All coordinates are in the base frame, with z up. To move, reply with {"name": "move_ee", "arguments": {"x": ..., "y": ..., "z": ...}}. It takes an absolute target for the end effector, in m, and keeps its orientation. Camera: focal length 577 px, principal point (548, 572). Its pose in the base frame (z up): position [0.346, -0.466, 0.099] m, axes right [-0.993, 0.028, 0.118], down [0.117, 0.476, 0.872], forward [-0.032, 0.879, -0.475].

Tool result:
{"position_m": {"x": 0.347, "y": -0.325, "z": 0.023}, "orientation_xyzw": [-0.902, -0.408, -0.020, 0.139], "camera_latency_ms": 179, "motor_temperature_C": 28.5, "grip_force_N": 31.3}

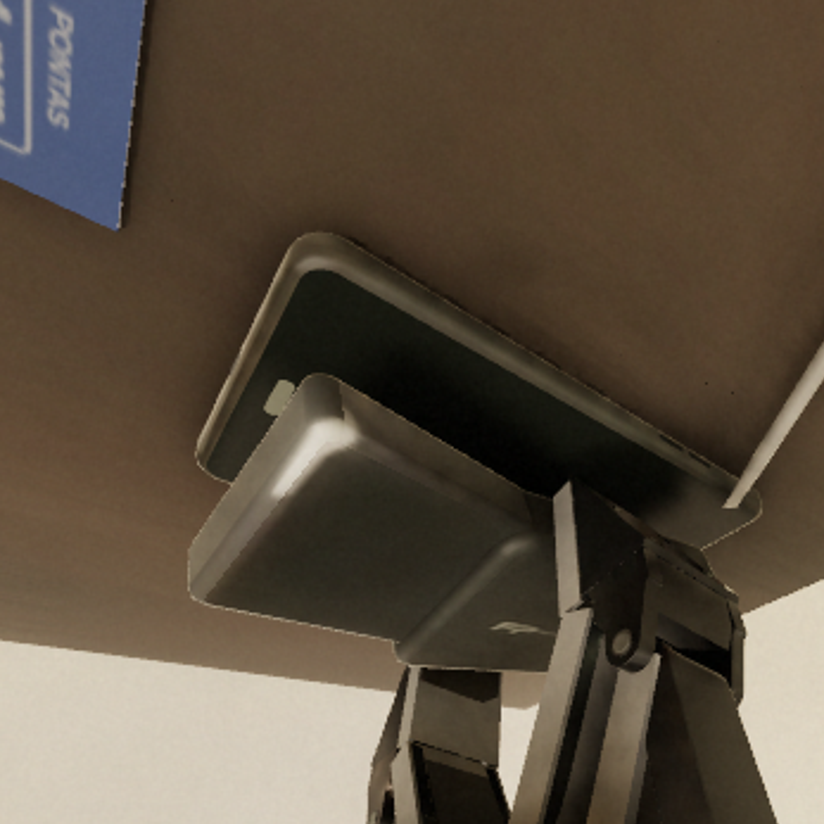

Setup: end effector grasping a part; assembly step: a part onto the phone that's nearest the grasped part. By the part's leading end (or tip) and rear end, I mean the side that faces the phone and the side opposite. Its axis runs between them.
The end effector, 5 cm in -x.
{"name": "move_ee", "arguments": {"x": 0.297, "y": -0.325, "z": 0.023}}
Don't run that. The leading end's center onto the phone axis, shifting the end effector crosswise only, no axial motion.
{"name": "move_ee", "arguments": {"x": 0.338, "y": -0.325, "z": 0.023}}
